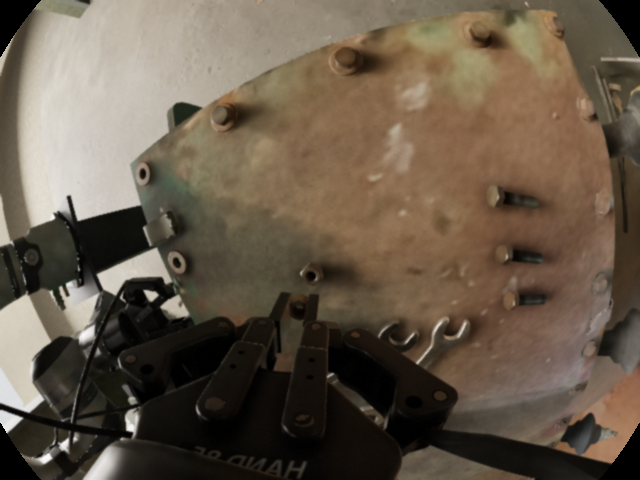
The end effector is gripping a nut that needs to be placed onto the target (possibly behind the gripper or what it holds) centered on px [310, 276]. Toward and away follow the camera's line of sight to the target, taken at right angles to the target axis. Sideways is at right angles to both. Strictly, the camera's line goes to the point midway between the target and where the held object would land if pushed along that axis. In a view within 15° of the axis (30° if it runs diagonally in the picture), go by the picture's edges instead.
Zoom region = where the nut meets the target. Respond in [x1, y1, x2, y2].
[260, 240, 360, 340]
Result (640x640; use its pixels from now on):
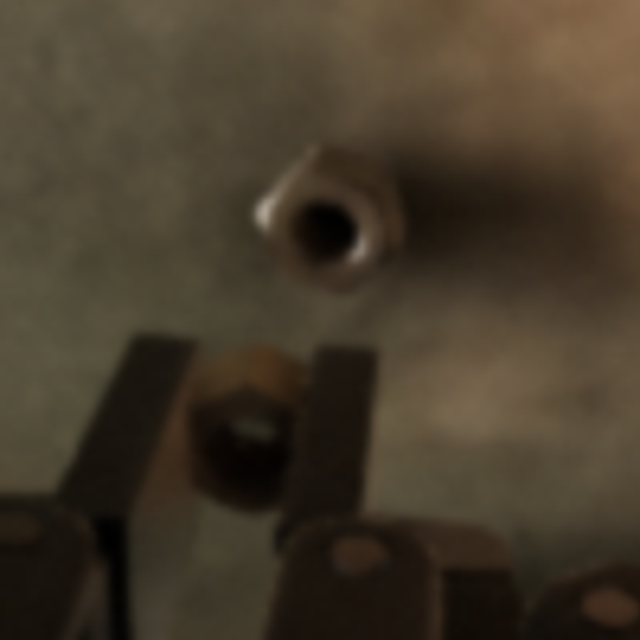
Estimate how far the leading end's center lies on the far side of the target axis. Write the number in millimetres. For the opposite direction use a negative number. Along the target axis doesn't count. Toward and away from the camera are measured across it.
7.8
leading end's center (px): [259, 405]
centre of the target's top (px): [325, 234]
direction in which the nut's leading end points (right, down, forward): [0.06, -0.35, 0.93]
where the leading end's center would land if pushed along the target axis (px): [314, 296]
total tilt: 9 degrees
